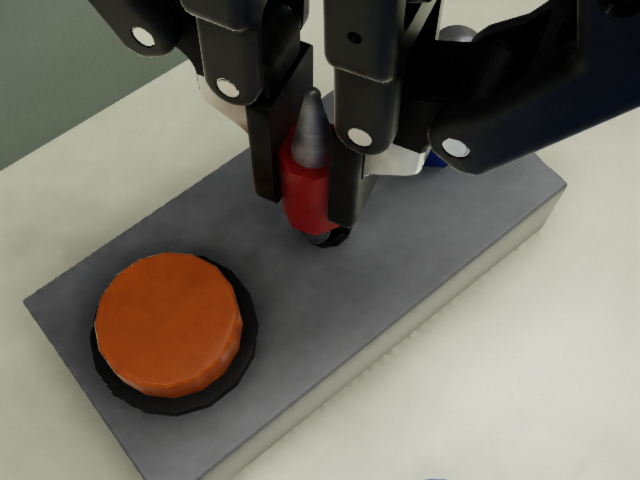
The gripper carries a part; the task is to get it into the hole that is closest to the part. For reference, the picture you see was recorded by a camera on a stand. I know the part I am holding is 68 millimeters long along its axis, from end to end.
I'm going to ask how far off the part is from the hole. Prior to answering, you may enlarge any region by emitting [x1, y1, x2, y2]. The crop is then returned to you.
[260, 170, 400, 310]
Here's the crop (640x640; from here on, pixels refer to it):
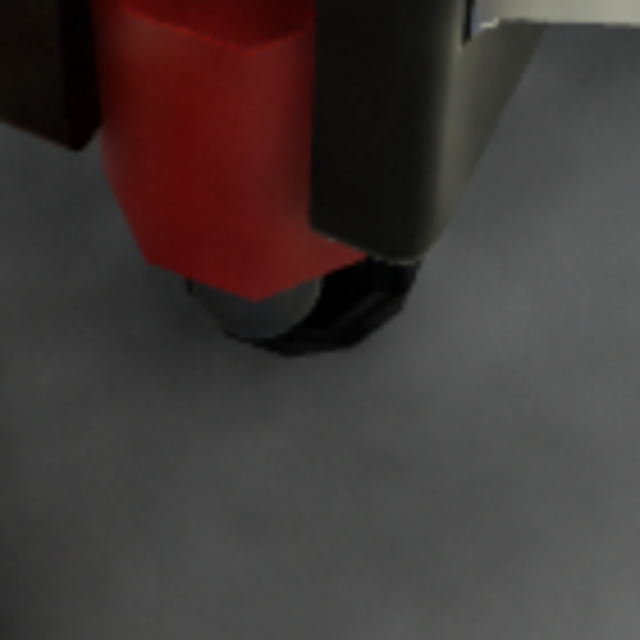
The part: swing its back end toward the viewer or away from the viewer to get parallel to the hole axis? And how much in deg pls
1 degree toward
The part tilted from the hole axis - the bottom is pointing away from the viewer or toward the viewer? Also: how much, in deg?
1 degree toward
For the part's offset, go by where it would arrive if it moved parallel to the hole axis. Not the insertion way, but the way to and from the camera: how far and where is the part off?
4.7 mm too close to the camera
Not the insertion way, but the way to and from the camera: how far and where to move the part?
4.7 mm farther from the camera
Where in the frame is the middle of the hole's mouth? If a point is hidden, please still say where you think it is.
(300, 245)
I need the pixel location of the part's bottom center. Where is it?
(257, 305)
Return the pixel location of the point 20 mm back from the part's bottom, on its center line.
(252, 151)
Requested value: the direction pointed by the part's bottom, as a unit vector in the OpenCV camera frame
[0.01, 0.43, 0.90]
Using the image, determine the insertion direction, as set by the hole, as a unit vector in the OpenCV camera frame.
[0.01, 0.41, 0.91]
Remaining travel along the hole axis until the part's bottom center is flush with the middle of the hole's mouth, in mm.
1.2 mm
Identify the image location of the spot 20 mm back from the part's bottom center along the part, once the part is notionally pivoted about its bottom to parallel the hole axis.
(253, 158)
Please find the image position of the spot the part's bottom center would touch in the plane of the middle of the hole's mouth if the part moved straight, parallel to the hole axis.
(257, 313)
